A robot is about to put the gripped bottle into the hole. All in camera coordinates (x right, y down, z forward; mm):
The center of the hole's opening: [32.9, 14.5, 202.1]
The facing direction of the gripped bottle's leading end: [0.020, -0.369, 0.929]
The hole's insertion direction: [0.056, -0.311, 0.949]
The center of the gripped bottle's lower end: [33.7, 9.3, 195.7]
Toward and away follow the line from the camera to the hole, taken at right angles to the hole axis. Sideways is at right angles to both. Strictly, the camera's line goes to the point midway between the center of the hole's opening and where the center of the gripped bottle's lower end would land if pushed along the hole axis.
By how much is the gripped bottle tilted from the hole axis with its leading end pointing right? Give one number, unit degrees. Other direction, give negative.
-1
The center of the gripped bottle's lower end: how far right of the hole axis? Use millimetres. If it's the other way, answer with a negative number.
3.1
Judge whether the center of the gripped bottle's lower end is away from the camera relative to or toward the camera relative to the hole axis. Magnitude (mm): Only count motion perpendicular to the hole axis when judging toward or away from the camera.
toward, 6.3 mm
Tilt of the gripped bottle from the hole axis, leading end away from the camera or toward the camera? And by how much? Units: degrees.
toward, 4°
